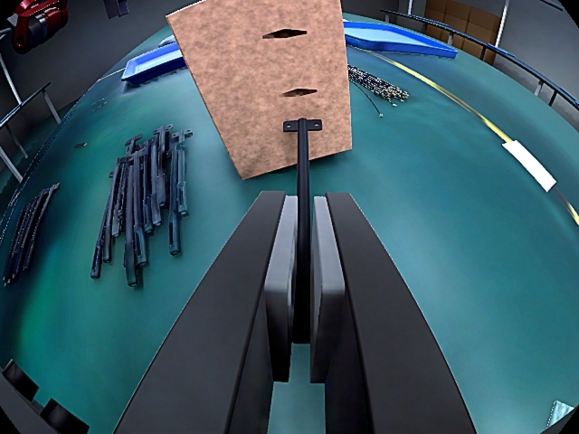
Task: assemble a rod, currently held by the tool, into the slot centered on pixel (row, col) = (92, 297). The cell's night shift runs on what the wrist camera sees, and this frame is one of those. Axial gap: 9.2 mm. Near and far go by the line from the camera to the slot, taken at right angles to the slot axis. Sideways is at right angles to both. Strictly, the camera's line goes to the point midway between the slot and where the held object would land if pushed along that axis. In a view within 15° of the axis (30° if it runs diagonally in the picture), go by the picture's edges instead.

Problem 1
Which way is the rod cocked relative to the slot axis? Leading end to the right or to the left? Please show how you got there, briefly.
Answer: Leading end at [302, 120]
50 mm back along its center line: [303, 211]
If it were straight, that would be at [339, 196]
The difference has a component of 39.6 px to the left
At about 2.97 px/mm, that's 39.6 / 2.97 = 13.3 mm
Its back end leans asin(13.3 / 50) = 15° that way, so its leading end points to the right
Answer: right
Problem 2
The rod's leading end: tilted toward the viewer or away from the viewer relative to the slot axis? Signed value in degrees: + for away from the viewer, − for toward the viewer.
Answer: -1
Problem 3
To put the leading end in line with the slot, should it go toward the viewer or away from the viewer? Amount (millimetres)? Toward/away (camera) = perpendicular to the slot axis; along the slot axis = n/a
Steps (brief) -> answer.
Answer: Leading end at [302, 120], slot at [297, 92]
Gap along the axis ≈ 9.2 mm
Pushed straight in, it lands at [297, 111]
Its miss has a component of 17.0 px away from the viewer
Scale that way ≈ 1.75 px/mm
Offset = 17.0 / 1.75 = 9.7 mm
Answer: 9.7 mm toward
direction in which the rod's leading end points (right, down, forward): [0.03, -0.87, 0.49]
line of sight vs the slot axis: 26 degrees
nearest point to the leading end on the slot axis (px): [302, 100]
